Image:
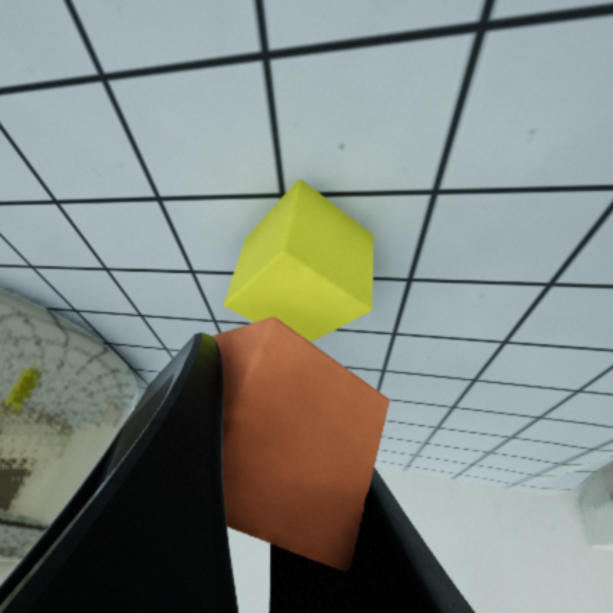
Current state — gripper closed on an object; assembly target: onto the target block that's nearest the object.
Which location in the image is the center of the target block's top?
[293, 309]
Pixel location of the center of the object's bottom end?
[288, 365]
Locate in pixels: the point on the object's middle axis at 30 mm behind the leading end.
[237, 496]
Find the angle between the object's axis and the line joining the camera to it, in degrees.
71°
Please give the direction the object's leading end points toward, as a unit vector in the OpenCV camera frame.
[0.38, -0.83, 0.41]
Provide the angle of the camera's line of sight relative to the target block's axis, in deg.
54°
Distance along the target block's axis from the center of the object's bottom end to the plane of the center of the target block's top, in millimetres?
26.1 mm
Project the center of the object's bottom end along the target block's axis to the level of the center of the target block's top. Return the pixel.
[302, 283]
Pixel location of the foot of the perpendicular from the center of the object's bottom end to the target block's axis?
[279, 385]
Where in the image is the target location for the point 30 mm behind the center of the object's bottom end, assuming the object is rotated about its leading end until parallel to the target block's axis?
[264, 505]
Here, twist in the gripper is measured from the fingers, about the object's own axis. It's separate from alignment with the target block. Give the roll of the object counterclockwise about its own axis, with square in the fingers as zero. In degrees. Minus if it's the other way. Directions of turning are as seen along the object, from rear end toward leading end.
0
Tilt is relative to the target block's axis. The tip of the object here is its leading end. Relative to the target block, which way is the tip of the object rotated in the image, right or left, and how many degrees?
Right, 11 degrees
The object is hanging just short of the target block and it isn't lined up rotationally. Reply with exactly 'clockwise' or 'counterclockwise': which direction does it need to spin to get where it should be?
counterclockwise
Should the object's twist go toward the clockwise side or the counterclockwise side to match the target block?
counterclockwise
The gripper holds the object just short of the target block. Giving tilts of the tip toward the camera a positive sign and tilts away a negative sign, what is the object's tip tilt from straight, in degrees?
+8°
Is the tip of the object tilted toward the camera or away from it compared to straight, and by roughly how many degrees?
Toward the camera, 8°
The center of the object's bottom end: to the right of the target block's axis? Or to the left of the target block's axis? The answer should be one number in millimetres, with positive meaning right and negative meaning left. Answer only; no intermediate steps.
+1.4
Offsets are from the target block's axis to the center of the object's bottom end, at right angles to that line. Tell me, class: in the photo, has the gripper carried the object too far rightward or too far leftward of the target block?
It has carried it too far rightward.
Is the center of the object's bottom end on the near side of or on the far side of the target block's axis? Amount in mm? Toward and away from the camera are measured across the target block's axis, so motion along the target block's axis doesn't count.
near side, 13.0 mm
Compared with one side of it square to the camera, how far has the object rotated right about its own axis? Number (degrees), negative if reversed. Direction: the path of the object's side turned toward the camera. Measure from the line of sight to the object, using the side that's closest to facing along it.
+32
